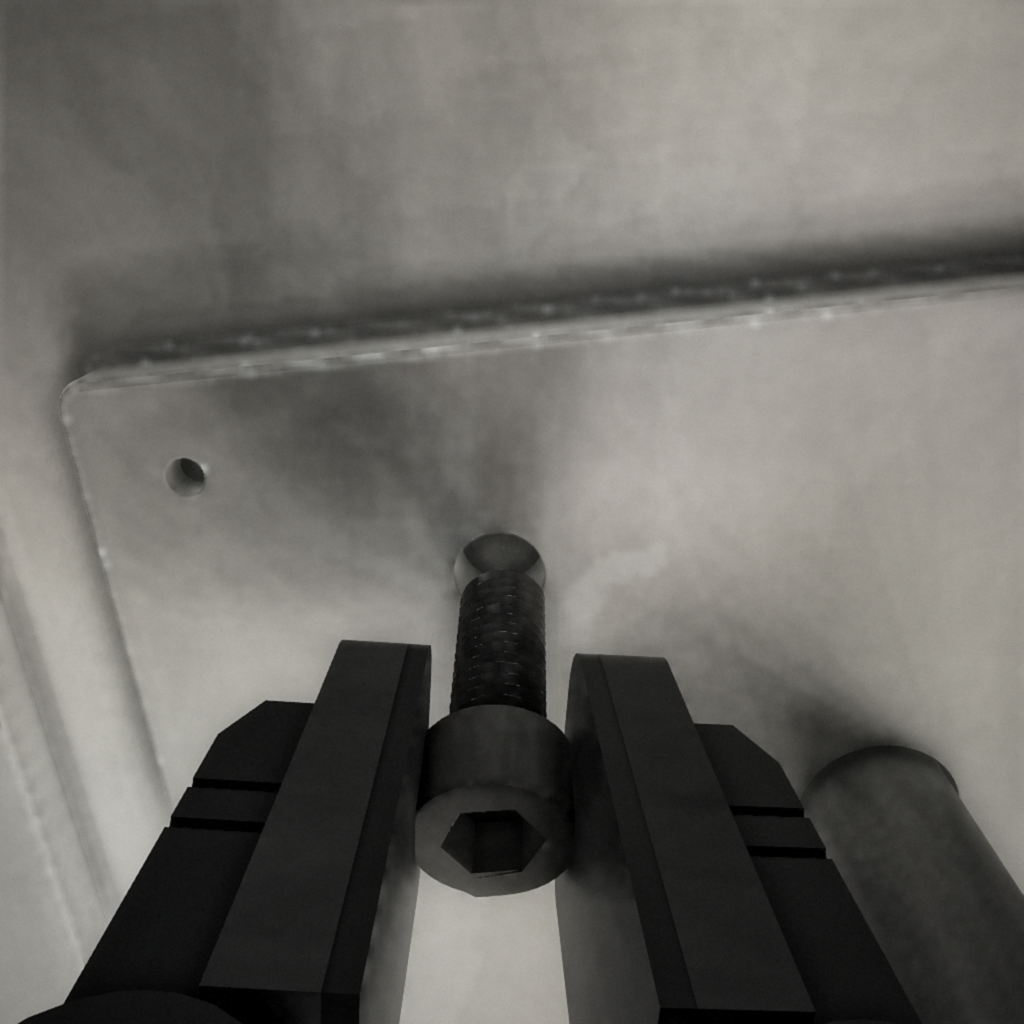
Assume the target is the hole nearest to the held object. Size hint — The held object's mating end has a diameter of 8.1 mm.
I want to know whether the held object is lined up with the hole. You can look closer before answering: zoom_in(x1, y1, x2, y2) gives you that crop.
zoom_in(300, 450, 760, 910)
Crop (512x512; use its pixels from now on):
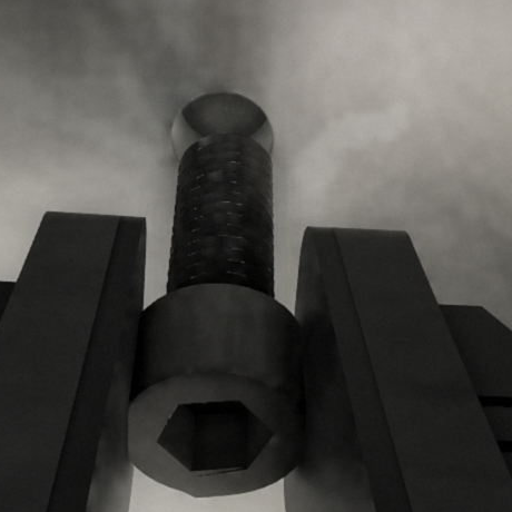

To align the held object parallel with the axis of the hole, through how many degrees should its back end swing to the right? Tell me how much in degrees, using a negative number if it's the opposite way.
-1

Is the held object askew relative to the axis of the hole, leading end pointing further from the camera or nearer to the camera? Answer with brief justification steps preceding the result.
Leading end at (225, 168)
20 mm back along its center line: (218, 342)
If it were straight, that would be at (216, 294)
The difference has a component of 51.3 px further from the camera
At about 12.0 px/mm, that's 51.3 / 12.0 = 4.3 mm
Its back end leans asin(4.3 / 20) = 12° that way, so its leading end points nearer to the camera
Answer: Nearer

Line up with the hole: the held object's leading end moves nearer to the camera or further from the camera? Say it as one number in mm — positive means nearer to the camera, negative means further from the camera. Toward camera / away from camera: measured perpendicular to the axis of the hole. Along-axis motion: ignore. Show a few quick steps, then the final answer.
Leading end at (225, 168), hole at (222, 139)
Gap along the axis ≈ 2.2 mm
Pushed straight in, it lands at (226, 157)
Its miss has a component of 17.8 px further from the camera
Scale that way ≈ 10.17 px/mm
Offset = 17.8 / 10.17 = 1.8 mm
Answer: 1.8

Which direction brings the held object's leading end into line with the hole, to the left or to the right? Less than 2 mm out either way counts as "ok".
ok
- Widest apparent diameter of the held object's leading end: 93 px
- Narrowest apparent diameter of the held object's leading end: 73 px
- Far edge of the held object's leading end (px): (222, 204)
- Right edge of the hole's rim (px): (272, 143)
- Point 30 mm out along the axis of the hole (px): (204, 337)
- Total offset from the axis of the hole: 1.8 mm
